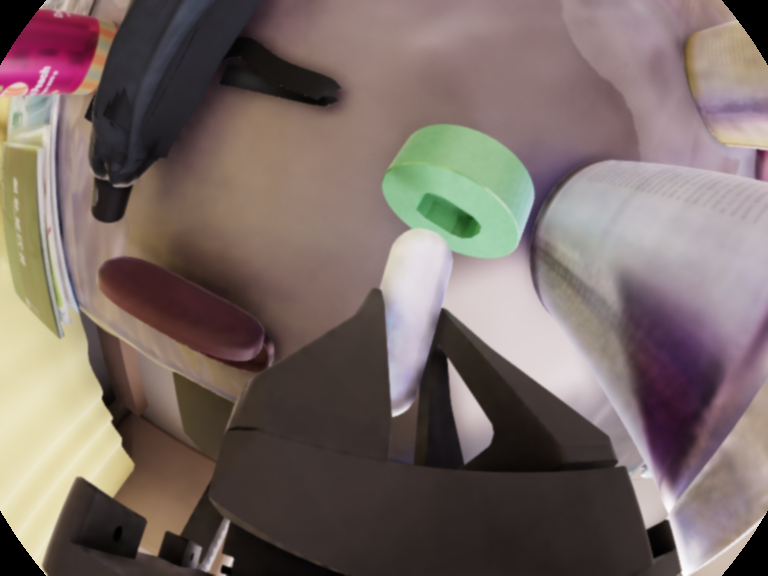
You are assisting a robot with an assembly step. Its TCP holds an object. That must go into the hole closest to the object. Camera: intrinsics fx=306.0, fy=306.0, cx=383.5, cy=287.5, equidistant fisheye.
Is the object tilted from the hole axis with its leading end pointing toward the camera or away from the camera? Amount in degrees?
toward, 6 deg

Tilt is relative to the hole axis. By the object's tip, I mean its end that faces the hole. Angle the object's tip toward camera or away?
away

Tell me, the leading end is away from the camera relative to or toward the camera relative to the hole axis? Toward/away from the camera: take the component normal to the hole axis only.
toward

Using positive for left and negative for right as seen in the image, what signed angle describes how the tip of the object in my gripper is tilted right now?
13°

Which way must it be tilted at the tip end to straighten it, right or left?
right
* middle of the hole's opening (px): (447, 217)
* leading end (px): (428, 232)
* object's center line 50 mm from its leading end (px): (392, 363)
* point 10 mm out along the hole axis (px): (437, 236)
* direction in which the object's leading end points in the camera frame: [0.27, -0.96, 0.10]
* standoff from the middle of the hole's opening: 12.7 mm
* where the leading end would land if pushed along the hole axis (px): (441, 206)
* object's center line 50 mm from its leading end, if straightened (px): (362, 352)
